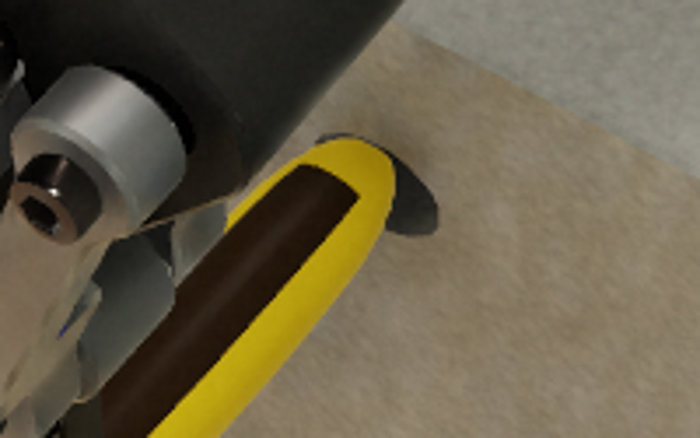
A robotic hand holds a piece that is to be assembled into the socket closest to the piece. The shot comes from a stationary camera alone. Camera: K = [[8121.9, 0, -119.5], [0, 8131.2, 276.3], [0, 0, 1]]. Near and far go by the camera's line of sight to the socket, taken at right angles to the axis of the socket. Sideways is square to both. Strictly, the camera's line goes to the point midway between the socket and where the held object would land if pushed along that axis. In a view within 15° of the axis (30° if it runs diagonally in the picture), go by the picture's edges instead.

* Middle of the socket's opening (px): (376, 185)
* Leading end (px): (372, 154)
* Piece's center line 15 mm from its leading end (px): (263, 277)
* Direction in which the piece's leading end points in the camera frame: [0.60, -0.66, 0.45]
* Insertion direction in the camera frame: [0.60, -0.65, 0.47]
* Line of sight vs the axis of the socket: 59°
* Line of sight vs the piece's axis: 60°
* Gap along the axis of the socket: 0.9 mm
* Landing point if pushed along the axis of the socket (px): (379, 146)
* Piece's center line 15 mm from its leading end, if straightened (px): (265, 276)

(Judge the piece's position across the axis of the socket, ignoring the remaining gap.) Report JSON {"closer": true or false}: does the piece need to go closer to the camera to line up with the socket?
{"closer": false}

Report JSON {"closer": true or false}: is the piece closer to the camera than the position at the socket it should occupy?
{"closer": true}
